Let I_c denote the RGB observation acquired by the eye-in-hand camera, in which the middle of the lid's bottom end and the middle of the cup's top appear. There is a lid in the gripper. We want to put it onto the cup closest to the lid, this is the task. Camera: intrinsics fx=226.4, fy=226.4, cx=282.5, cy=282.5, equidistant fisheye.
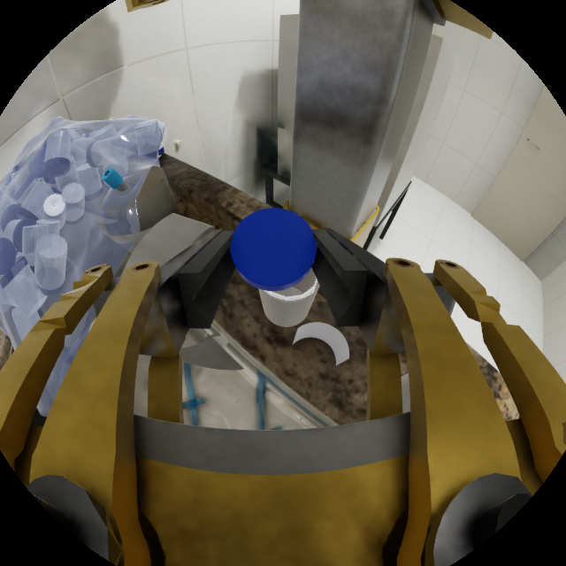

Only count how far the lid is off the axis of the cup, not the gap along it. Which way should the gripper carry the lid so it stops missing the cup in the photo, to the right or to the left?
It should carry it to the right.

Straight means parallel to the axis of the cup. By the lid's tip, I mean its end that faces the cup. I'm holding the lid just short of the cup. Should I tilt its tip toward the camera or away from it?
Toward the camera.

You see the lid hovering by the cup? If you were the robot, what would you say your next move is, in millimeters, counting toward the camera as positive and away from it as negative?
-1 mm

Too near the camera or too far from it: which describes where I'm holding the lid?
Too near the camera.

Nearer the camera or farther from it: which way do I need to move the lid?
Farther from it.
